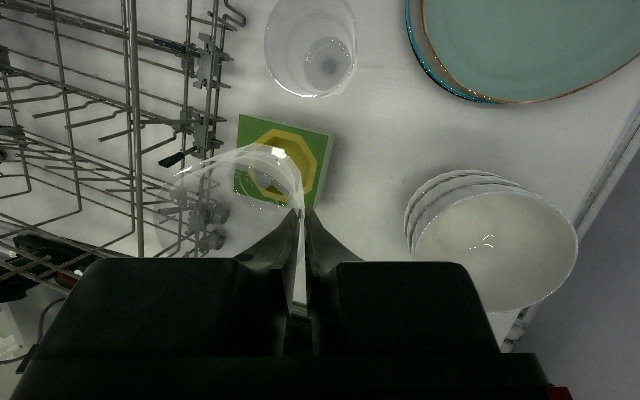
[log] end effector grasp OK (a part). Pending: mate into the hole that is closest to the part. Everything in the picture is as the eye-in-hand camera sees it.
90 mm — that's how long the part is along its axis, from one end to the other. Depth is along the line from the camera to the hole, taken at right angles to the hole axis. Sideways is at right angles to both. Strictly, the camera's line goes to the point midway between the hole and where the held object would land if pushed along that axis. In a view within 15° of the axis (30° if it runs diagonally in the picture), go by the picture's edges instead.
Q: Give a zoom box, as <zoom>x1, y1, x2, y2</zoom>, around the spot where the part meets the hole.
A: <zoom>90, 60, 340, 310</zoom>
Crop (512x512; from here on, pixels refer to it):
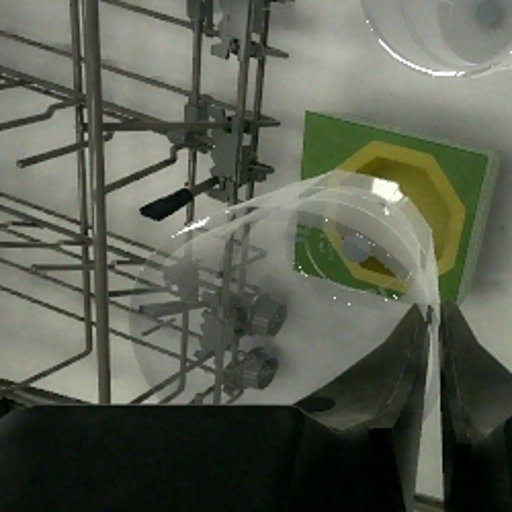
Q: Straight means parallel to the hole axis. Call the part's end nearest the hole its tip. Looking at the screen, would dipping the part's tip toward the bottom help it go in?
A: Yes
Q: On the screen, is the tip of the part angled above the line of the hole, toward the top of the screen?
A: Yes
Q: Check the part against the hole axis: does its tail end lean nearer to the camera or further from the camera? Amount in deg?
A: Nearer, 8.7°
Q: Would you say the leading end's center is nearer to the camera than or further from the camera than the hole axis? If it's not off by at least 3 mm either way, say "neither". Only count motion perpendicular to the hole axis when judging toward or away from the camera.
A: Nearer
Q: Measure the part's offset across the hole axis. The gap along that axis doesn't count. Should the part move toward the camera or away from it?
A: away
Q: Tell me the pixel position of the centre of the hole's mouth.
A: (391, 220)
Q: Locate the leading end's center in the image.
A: (358, 243)
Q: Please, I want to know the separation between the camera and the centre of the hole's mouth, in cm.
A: 28.6 cm
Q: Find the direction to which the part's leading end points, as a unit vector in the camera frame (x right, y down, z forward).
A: [-0.01, -0.43, 0.90]
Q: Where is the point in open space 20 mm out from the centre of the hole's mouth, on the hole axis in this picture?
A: (377, 227)
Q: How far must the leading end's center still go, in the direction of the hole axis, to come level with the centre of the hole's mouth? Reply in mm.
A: Can't tell exactly at this size: about 65 to 95 mm. A closer look would help.
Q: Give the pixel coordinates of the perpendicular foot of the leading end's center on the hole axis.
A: (332, 250)
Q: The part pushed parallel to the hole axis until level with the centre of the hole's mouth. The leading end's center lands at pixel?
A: (412, 214)
